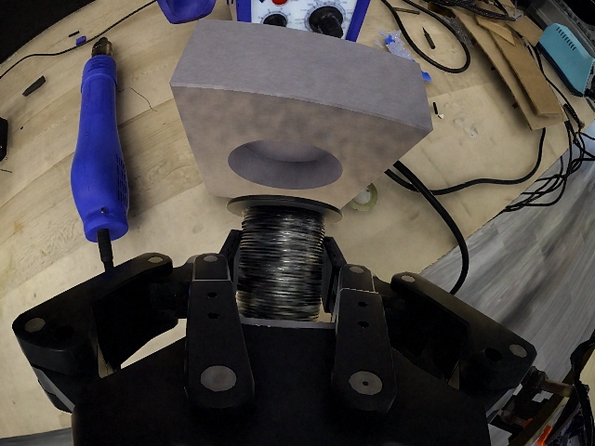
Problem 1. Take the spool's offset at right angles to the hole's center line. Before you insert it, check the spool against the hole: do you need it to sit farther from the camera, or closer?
Farther

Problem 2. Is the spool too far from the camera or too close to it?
Too close to the camera, by 2.5 mm.

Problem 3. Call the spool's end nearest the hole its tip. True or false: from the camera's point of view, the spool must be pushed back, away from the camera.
True

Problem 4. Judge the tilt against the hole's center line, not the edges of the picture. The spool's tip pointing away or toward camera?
toward

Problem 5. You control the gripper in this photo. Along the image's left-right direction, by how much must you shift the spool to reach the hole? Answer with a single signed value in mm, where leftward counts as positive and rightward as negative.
+2.0 mm

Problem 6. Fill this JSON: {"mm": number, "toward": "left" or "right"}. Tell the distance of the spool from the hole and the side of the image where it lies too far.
{"mm": 2.0, "toward": "right"}
